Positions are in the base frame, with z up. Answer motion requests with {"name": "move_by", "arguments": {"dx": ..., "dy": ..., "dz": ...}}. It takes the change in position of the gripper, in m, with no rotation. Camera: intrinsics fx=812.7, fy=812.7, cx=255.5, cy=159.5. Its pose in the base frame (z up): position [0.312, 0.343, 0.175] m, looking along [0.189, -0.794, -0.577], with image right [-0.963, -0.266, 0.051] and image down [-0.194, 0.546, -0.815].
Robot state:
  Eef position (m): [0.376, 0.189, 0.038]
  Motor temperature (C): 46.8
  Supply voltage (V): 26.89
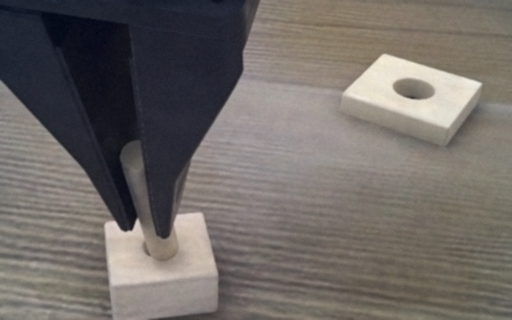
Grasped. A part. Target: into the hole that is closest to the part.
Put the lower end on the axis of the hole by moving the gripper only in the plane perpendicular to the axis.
{"name": "move_by", "arguments": {"dx": 0.003, "dy": -0.003, "dz": 0.000}}
